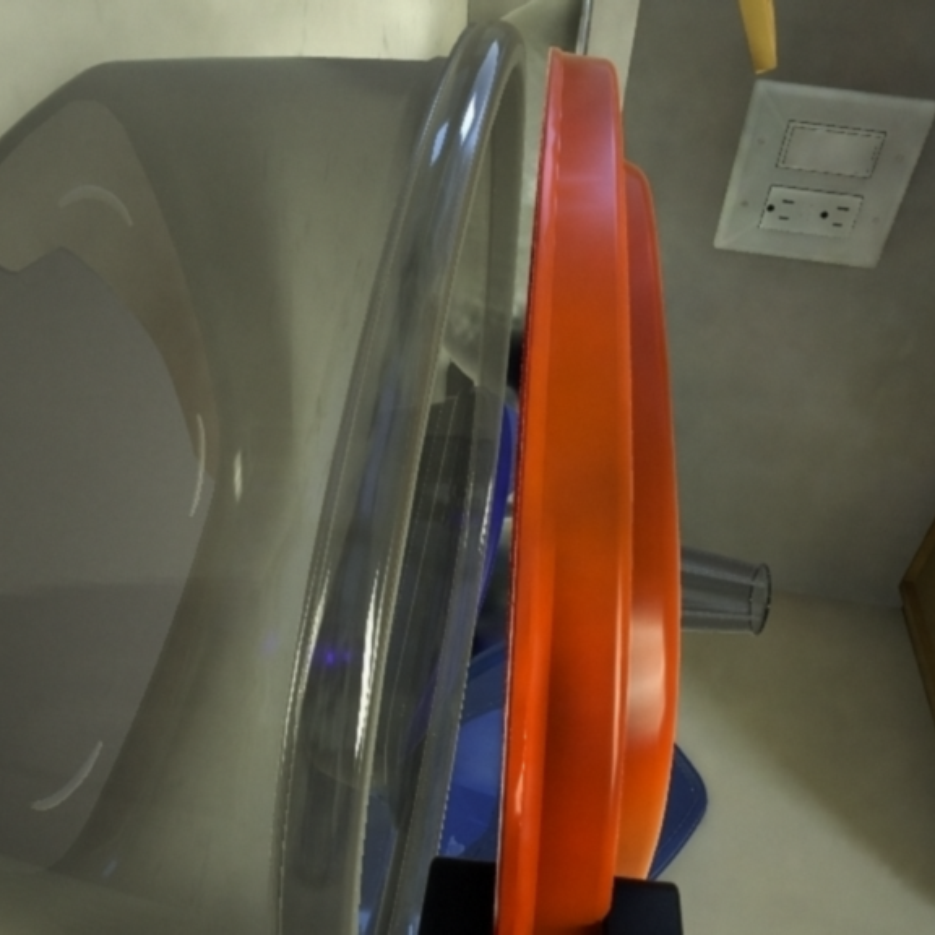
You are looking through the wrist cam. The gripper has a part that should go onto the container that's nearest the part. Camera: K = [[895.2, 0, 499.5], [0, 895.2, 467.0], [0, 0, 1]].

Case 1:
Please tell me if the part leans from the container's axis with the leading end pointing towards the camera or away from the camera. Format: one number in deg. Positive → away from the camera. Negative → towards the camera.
-1
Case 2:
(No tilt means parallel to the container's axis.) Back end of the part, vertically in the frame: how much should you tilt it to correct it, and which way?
5°, down
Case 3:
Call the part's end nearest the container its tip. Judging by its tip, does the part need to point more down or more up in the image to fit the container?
up
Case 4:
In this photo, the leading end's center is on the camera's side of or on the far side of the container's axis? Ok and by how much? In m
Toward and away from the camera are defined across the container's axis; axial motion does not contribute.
Unclear from this view: somewhere between 0.0100 m to the camera's side and 0.0090 m to the far side. A closer look or another angle would help.
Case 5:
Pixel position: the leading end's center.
[510, 570]
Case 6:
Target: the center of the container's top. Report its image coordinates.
[462, 569]
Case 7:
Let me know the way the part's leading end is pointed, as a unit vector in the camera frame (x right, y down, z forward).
[-1.00, -0.06, 0.02]
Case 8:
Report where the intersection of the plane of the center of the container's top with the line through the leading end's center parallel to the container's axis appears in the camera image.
[463, 563]
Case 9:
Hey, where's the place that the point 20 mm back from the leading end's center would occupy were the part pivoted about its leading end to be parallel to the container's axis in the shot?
[614, 585]
